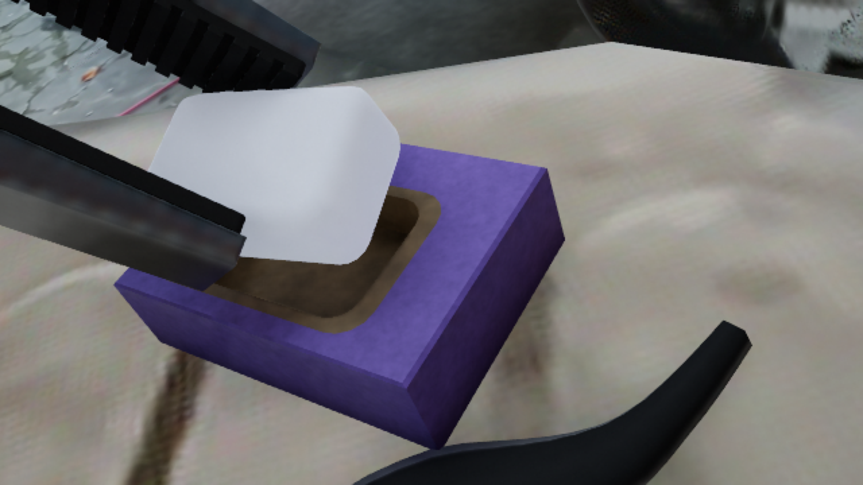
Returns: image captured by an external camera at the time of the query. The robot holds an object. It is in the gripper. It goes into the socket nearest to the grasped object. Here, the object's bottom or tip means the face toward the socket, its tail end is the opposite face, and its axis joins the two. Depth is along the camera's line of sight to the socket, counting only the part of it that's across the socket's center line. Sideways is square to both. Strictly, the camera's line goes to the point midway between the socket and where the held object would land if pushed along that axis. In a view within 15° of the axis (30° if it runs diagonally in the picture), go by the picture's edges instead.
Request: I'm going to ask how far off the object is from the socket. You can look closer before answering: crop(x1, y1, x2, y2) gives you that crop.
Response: crop(100, 0, 520, 420)
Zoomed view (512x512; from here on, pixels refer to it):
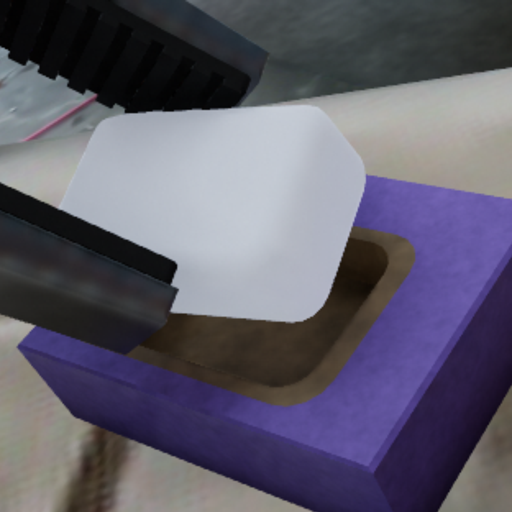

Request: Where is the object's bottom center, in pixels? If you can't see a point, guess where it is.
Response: [234, 240]

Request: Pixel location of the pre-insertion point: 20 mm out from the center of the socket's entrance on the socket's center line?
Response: [177, 182]

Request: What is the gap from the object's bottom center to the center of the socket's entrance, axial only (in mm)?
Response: 5.9 mm

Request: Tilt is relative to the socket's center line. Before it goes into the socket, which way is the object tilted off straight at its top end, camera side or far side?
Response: Camera side

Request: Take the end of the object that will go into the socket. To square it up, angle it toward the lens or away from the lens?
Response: Toward the lens

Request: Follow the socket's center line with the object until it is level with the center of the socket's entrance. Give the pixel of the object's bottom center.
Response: [250, 269]

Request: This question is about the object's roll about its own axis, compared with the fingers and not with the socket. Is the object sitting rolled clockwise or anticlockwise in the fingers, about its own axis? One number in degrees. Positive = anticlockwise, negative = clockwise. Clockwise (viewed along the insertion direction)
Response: -1

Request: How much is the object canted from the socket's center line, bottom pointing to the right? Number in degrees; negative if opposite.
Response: 14

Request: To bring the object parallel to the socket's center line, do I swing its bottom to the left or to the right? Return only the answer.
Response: Left

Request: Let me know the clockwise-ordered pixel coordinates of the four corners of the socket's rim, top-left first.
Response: [190, 203], [402, 248], [296, 395], [80, 326]

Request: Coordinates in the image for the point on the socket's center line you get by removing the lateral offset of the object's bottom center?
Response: [220, 259]

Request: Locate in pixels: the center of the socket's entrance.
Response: [237, 288]

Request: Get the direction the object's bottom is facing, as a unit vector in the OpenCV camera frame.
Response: [0.42, 0.46, 0.78]

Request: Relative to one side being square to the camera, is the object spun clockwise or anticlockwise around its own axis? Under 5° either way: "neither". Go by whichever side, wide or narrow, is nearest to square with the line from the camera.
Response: Anticlockwise

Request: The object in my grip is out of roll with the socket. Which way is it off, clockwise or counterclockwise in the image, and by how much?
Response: Counterclockwise, by 9°.

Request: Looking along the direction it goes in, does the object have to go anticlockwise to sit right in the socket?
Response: No

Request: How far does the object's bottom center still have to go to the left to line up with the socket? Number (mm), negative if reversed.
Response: 3.0

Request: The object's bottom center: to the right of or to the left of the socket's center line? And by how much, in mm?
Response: Right, 3.0 mm

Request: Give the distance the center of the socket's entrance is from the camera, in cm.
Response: 15.1 cm

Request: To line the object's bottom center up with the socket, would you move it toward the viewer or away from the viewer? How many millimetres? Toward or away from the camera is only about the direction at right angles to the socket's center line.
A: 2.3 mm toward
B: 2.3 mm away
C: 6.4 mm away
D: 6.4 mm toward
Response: A

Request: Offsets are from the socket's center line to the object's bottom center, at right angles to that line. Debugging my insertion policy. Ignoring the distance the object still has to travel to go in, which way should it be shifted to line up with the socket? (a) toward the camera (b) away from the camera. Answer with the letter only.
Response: a

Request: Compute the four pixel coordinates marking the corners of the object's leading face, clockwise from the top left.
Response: [162, 167], [378, 165], [323, 329], [100, 310]

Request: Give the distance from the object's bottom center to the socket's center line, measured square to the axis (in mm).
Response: 3.8 mm
